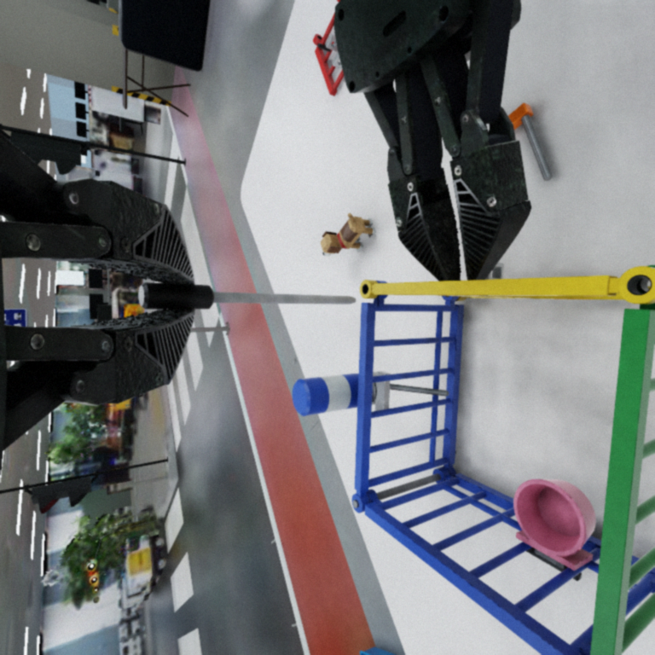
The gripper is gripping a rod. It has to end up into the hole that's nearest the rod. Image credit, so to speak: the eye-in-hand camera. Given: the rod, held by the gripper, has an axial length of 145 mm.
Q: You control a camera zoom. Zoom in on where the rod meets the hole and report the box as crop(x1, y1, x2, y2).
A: crop(290, 250, 390, 350)
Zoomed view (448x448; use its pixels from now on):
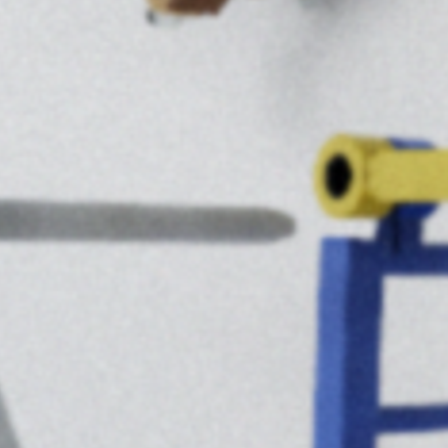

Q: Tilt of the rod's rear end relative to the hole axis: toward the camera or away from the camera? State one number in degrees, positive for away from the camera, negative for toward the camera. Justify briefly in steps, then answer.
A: If it were straight, the rod would be seen about 54° from end-on
It's seen about 45° from end-on
Its rear end leans 54 - 45 = 9° toward the camera, so its leading end points away from the camera
So: -9

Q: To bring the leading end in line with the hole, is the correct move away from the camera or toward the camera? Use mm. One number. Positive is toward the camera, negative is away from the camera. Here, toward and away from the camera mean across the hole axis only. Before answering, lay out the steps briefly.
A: Leading end at (289, 226), hole at (337, 176)
Gap along the axis ≈ 8.5 mm
Pushed straight in, it lands at (330, 227)
Its miss has a component of 5.0 px away from the camera
Scale that way ≈ 3.69 px/mm
Offset = 5.0 / 3.69 = 1.4 mm
So: 1.4

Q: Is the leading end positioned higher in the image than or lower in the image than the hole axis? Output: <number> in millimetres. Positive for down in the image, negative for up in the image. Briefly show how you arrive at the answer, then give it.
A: Leading end at (289, 226), hole at (337, 176)
Gap along the axis ≈ 8.5 mm
Pushed straight in, it lands at (330, 227)
Its miss has a component of 51.2 px down in the image
Scale that way ≈ 6.07 px/mm
Offset = 51.2 / 6.07 = 8.4 mm
So: 8.4

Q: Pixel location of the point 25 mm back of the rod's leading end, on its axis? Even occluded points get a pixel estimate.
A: (173, 223)

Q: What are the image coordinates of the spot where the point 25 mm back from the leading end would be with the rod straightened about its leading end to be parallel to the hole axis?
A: (158, 223)
